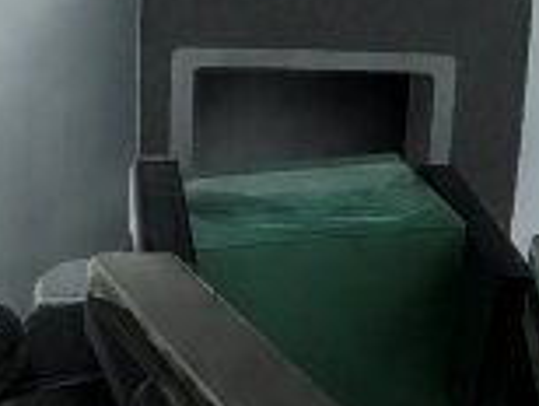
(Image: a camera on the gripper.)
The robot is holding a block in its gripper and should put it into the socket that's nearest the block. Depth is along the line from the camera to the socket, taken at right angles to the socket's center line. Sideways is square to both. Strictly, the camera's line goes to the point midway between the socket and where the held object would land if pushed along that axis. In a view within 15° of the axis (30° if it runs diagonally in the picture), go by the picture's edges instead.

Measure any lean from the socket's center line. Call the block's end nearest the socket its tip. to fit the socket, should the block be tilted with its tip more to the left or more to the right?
right

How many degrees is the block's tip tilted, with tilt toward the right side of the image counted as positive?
-2°

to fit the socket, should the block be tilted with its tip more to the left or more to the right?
right

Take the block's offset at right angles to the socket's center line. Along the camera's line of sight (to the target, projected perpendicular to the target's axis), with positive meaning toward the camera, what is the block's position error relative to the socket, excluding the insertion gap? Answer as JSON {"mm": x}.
{"mm": -3}

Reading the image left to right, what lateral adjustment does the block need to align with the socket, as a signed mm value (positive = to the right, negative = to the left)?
+10 mm

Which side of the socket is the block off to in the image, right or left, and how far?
Left, 10 mm

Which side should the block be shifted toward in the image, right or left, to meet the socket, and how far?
Right, 10 mm

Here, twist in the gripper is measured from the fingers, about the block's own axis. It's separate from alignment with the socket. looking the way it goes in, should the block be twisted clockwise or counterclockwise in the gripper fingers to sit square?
clockwise

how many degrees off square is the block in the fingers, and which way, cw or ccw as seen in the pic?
6° ccw

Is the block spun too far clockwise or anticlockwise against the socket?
anticlockwise

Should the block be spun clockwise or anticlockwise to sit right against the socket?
clockwise
